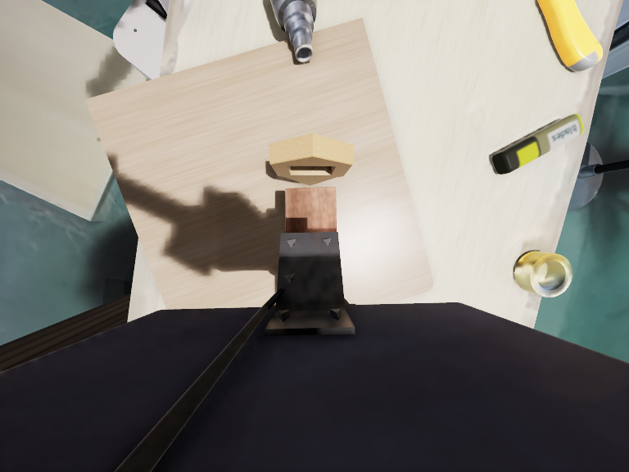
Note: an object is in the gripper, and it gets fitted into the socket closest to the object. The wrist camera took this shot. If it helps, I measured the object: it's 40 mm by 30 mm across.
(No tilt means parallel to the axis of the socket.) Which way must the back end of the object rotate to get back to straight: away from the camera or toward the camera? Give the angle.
Away from the camera, 6°
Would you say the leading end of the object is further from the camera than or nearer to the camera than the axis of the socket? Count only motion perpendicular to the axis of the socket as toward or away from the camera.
nearer
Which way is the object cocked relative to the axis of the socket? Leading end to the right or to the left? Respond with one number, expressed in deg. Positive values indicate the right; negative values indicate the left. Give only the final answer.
0
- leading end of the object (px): (312, 192)
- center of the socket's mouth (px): (311, 171)
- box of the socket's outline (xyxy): [287, 166, 336, 175]
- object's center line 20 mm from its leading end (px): (312, 215)
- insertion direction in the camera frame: [0.00, -1.00, -0.07]
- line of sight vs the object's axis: 75°
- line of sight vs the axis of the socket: 75°
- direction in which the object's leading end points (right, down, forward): [-0.01, -1.00, 0.04]
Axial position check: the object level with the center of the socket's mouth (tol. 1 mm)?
no
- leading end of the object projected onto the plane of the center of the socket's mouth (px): (312, 167)
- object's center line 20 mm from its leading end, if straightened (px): (312, 215)
